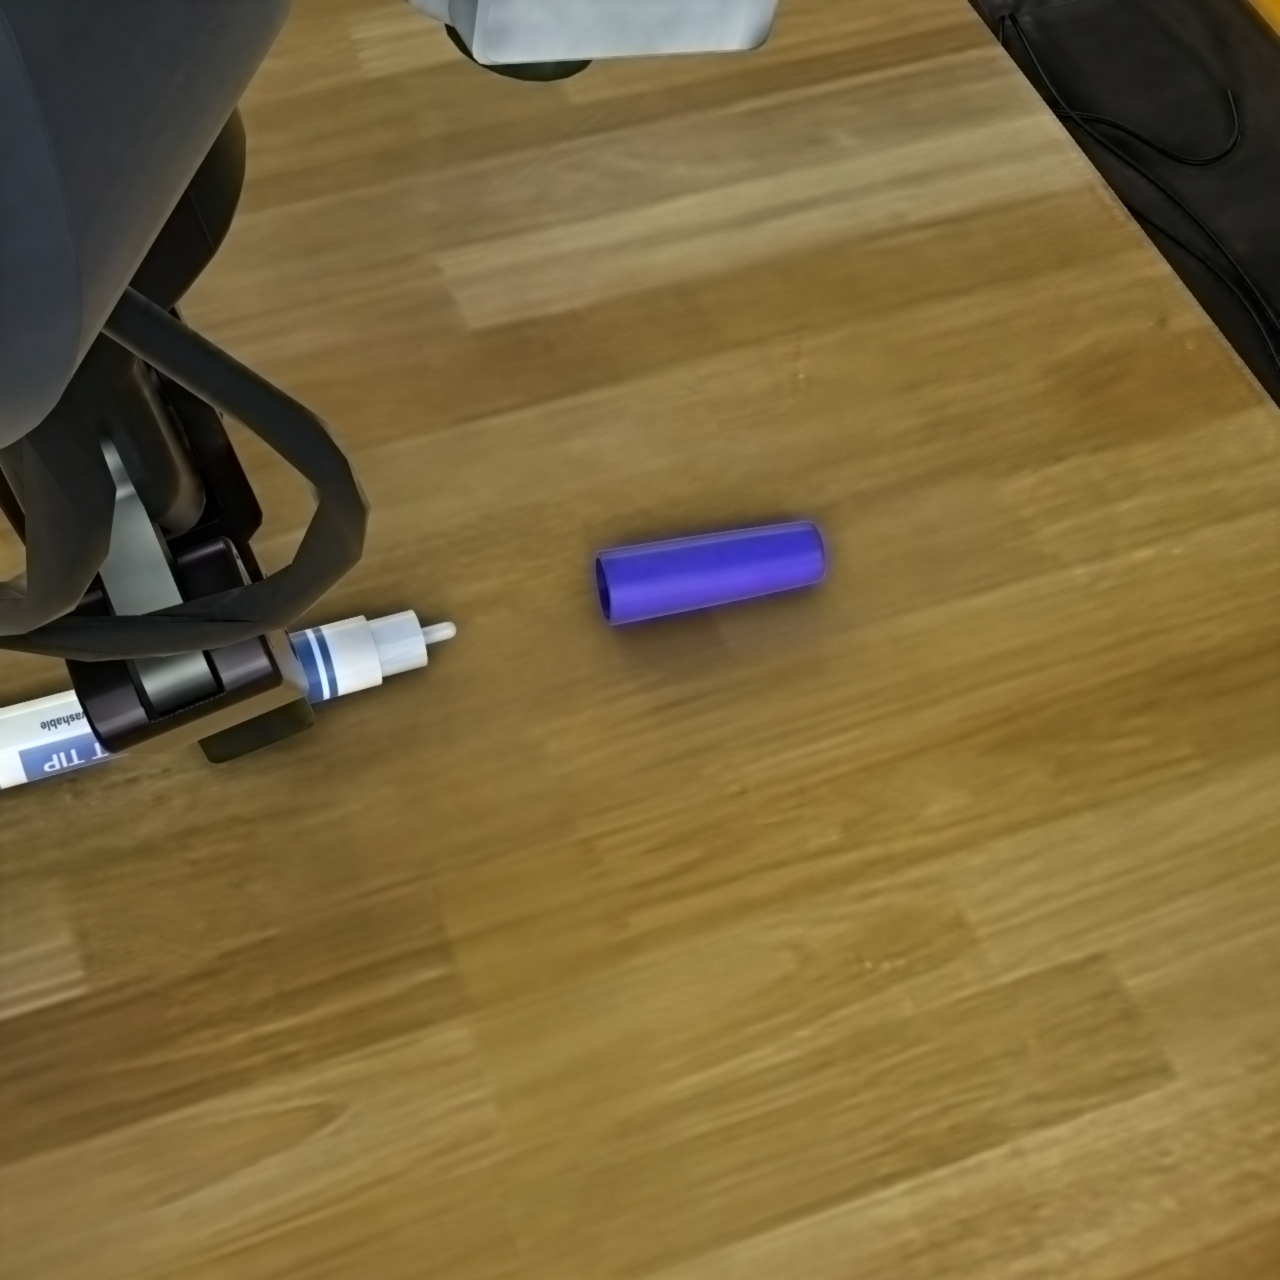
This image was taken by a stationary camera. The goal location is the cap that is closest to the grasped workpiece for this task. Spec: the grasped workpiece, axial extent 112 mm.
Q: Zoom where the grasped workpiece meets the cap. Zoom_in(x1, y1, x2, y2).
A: zoom_in(210, 390, 650, 830)
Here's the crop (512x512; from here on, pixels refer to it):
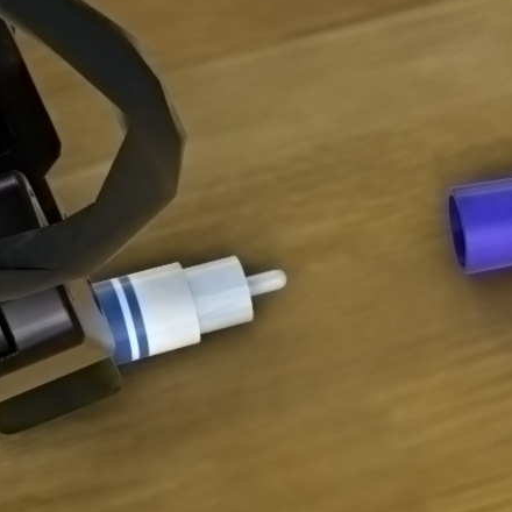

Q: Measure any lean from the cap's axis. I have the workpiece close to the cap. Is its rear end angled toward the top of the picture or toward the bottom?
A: Bottom

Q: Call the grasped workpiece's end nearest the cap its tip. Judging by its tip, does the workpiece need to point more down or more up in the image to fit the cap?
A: down

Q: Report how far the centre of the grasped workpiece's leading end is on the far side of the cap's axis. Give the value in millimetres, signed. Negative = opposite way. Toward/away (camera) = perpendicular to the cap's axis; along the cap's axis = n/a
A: 1.4

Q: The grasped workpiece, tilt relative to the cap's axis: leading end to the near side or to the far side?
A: far side

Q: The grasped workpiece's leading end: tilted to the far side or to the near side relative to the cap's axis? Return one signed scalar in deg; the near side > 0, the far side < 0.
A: -6

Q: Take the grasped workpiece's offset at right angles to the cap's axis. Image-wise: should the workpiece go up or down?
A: Up
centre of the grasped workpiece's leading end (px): [286, 276]
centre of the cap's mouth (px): [457, 231]
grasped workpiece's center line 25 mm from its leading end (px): [144, 314]
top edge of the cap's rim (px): [450, 194]
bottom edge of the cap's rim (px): [464, 267]
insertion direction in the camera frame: [0.97, -0.18, 0.16]
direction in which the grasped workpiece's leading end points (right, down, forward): [0.93, -0.26, 0.26]
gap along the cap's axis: 30.2 mm
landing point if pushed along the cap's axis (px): [458, 246]
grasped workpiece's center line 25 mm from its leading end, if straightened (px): [140, 302]
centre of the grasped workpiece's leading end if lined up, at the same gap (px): [284, 261]
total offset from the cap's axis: 2.9 mm
